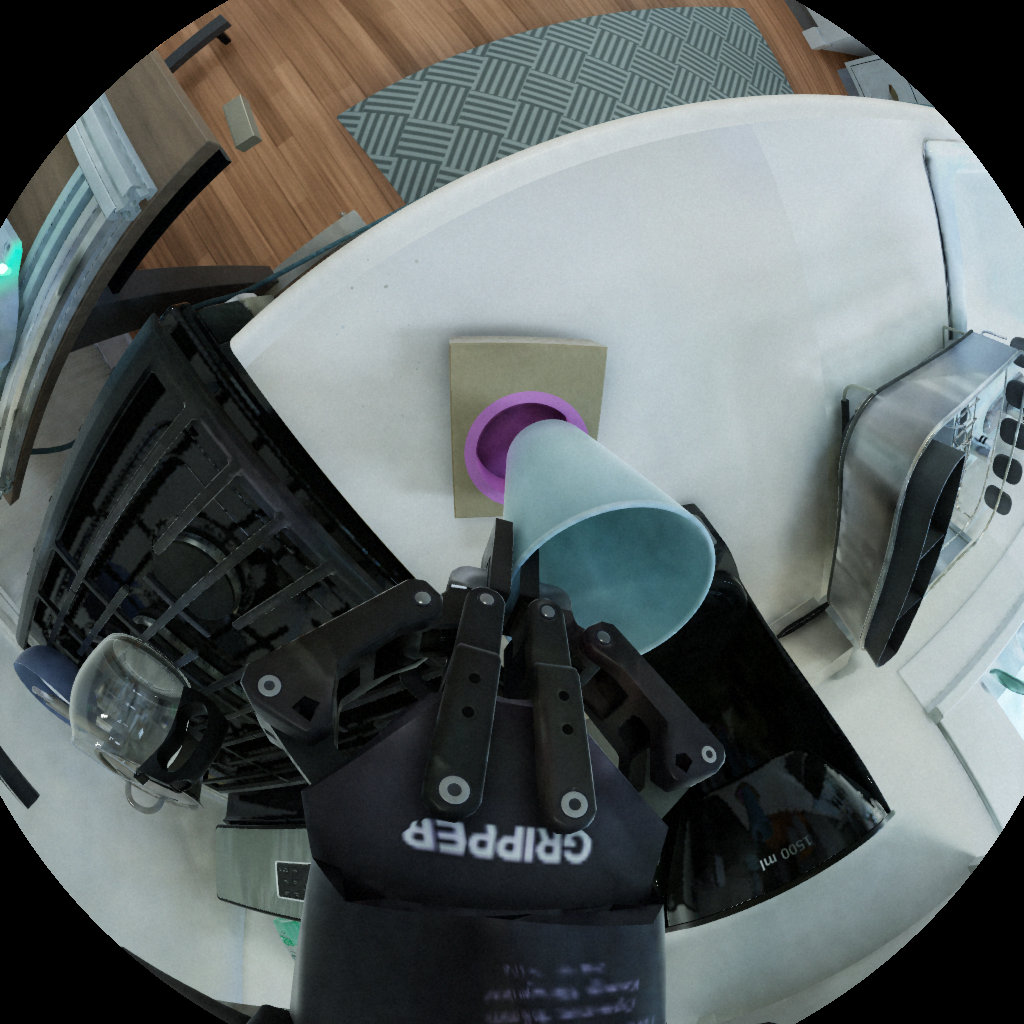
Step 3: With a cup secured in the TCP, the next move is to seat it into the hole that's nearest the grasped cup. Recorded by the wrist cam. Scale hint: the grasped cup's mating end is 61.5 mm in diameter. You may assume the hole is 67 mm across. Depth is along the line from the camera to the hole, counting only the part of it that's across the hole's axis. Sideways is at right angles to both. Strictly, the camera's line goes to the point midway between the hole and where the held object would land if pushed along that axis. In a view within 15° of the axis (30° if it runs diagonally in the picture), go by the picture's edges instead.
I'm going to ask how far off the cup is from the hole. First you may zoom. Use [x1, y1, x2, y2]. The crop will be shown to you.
[370, 350, 720, 700]
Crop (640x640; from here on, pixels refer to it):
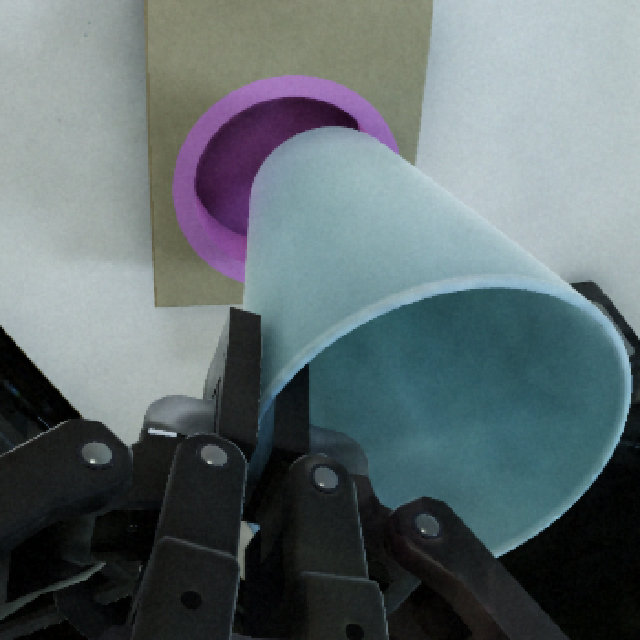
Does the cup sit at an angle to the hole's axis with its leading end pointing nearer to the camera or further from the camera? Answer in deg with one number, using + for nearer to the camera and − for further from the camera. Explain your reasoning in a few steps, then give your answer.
Leading end at (327, 198)
50 mm back along its center line: (360, 270)
If it were straight, that would be at (362, 268)
The difference has a component of 0.3 px further from the camera
At about 2.83 px/mm, that's 0.3 / 2.83 = 0.1 mm
Its tail end leans asin(0.1 / 50) = 0° that way
So: 0
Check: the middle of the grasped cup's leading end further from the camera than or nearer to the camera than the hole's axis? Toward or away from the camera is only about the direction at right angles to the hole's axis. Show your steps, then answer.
Leading end at (327, 198), hole at (289, 188)
Gap along the axis ≈ 2.2 mm
Pushed straight in, it lands at (325, 196)
Its miss has a component of 22.6 px further from the camera
Scale that way ≈ 2.54 px/mm
Offset = 22.6 / 2.54 = 8.9 mm
So: Further
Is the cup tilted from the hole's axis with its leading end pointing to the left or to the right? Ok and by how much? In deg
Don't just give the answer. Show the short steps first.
Leading end at (327, 198)
50 mm back along its center line: (360, 270)
If it were straight, that would be at (362, 268)
The difference has a component of 2.3 px to the left
At about 3.38 px/mm, that's 2.3 / 3.38 = 0.7 mm
Its tail end leans asin(0.7 / 50) = 1° that way, so its leading end points to the right
So: Right, 1 degree
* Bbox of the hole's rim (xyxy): [193, 96, 381, 271]
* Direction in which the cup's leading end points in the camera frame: [-0.12, -0.53, 0.84]
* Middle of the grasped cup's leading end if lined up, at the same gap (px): (290, 190)
